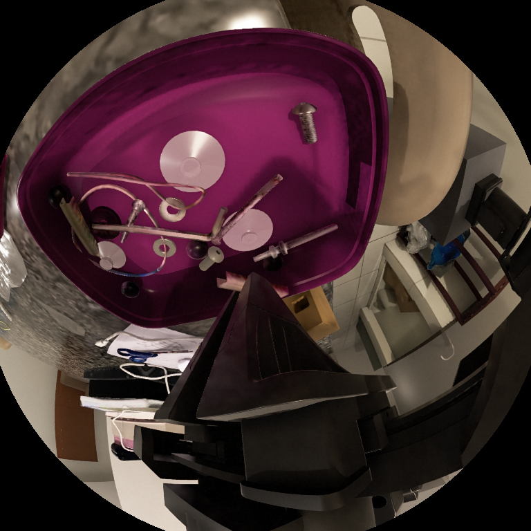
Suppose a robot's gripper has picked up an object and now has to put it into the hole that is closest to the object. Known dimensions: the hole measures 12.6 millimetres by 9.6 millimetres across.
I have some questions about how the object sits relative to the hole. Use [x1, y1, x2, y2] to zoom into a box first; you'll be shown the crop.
[210, 250, 310, 350]
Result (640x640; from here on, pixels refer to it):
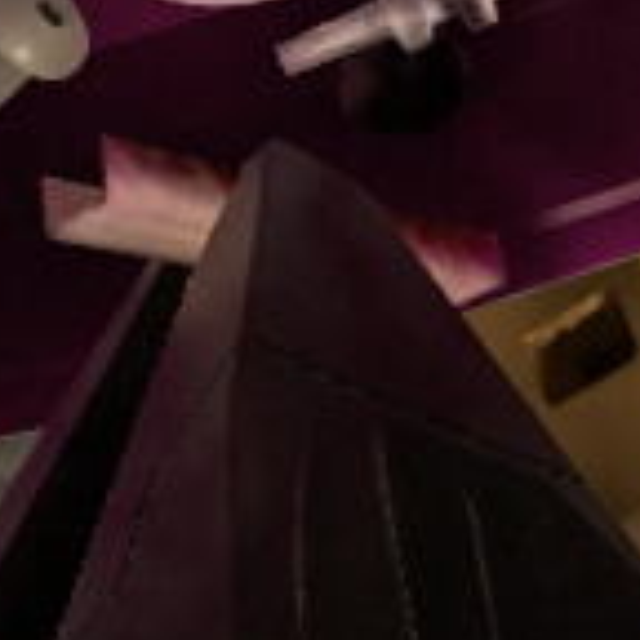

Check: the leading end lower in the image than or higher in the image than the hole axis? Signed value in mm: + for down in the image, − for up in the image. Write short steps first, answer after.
Leading end at x=470, y=274, hole at x=580, y=347
Gap along the axis ≈ 21.8 mm
Pushed straight in, it lands at x=587, y=332
Its miss has a component of 16.6 px up in the image
Scale that way ≈ 9.14 px/mm
Offset = 16.6 / 9.14 = 1.8 mm
Final answer: -1.8

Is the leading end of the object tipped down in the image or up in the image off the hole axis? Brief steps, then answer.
Leading end at x=470, y=274
30 mm back along its center line: x=239, y=225
If it were straight, that would be at x=249, y=162
The difference has a component of 61.3 px down in the image
At about 12.5 px/mm, that's 61.3 / 12.5 = 4.9 mm
Its back end leans asin(4.9 / 30) = 9° that way, so its leading end points up in the image
Final answer: Up

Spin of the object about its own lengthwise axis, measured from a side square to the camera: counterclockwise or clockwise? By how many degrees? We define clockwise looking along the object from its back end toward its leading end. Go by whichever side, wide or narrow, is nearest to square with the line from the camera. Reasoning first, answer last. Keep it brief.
Across its leading end, its midline runs from x=465, y=250 to x=475, y=298
Square to the camera, that would run from x=475, y=248 to x=465, y=299
So it's rolled about 30° counterclockwise
Final answer: Counterclockwise, 30°

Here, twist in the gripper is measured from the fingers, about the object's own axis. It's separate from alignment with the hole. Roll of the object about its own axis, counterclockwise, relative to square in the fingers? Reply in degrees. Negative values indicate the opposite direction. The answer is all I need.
-14

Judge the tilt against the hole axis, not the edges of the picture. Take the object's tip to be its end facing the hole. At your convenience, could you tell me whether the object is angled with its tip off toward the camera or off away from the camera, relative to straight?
Away

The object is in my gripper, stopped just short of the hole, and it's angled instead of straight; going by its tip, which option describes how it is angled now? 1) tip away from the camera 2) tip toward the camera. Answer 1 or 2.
1
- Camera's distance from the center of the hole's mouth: 13.9 cm
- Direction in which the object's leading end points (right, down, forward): [0.68, 0.23, 0.70]
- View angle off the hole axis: 35°
